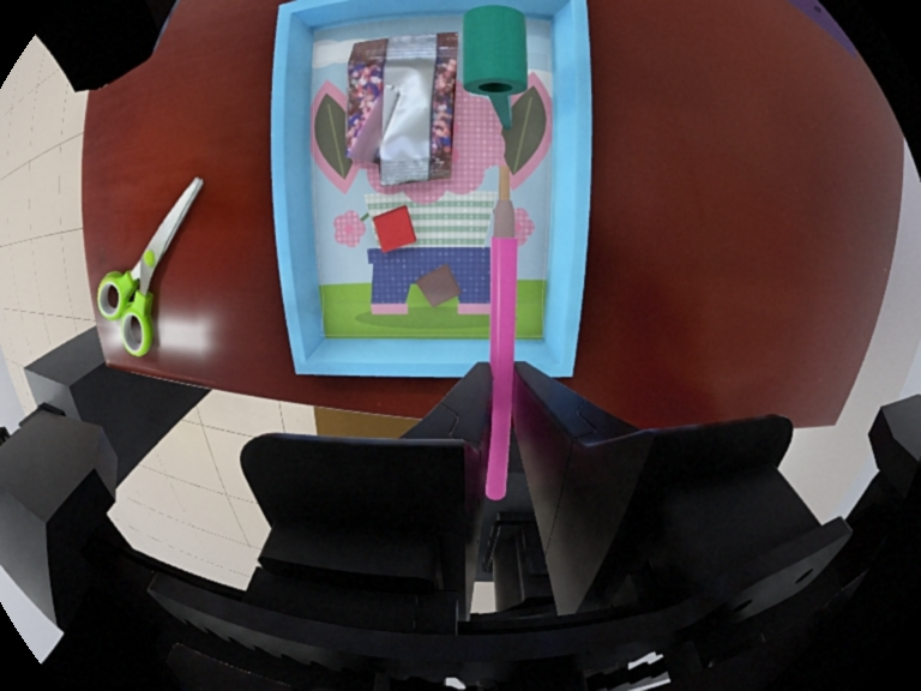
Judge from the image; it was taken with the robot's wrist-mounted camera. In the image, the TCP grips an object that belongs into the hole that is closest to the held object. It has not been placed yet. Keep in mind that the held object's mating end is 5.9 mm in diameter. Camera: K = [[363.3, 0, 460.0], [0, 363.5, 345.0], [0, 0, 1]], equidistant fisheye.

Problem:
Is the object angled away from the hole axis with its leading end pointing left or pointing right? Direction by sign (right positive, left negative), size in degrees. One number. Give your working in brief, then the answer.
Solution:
Leading end at (504, 166)
50 mm back along its center line: (502, 346)
If it were straight, that would be at (499, 344)
The difference has a component of 2.3 px right
At about 3.44 px/mm, that's 2.3 / 3.44 = 0.7 mm
Its rear end leans asin(0.7 / 50) = 1° that way, so its leading end points left
Answer: -1
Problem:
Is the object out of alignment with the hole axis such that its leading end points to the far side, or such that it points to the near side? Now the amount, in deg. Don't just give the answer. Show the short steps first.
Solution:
If it were straight, the object would be seen about 85° from end-on
It's seen about 83° from end-on
Its rear end leans 85 - 83 = 2° to the near side, so its leading end points to the far side
Answer: Far side, 2°
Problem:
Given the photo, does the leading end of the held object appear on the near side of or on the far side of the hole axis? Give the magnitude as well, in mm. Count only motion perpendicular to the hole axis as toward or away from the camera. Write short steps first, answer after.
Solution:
Leading end at (504, 166), hole at (495, 87)
Gap along the axis ≈ 22.9 mm
Pushed straight in, it lands at (503, 85)
Its miss has a component of 2.8 px to the near side
Scale that way ≈ 1.07 px/mm
Offset = 2.8 / 1.07 = 2.6 mm
Answer: Near side, 2.6 mm
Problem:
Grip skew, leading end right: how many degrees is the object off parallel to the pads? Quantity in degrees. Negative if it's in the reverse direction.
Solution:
0
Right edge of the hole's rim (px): (512, 88)
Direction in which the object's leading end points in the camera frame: [-0.01, -0.93, -0.37]
